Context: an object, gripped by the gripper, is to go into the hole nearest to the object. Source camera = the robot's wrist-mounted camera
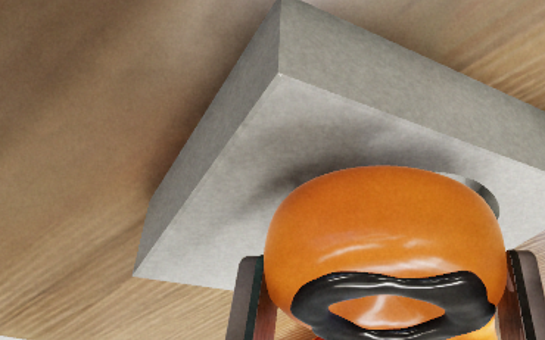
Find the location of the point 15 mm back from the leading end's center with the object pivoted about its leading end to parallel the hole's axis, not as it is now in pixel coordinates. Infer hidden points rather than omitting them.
(391, 270)
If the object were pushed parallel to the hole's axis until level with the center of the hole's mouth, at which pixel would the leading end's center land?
(381, 187)
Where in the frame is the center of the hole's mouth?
(404, 225)
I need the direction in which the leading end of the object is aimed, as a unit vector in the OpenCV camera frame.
[-0.01, -0.75, 0.66]
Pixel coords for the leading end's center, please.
(384, 217)
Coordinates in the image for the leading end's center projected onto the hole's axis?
(408, 253)
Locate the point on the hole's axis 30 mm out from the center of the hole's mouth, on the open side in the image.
(419, 323)
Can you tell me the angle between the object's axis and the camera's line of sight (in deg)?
63
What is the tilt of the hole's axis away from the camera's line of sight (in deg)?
63
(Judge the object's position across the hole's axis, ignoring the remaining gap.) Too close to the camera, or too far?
Too close.
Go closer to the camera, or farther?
Farther.
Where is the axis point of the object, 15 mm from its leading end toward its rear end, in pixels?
(385, 271)
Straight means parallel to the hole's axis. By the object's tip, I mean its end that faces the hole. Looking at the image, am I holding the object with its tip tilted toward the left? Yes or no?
No
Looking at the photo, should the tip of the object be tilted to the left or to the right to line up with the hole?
To the left.
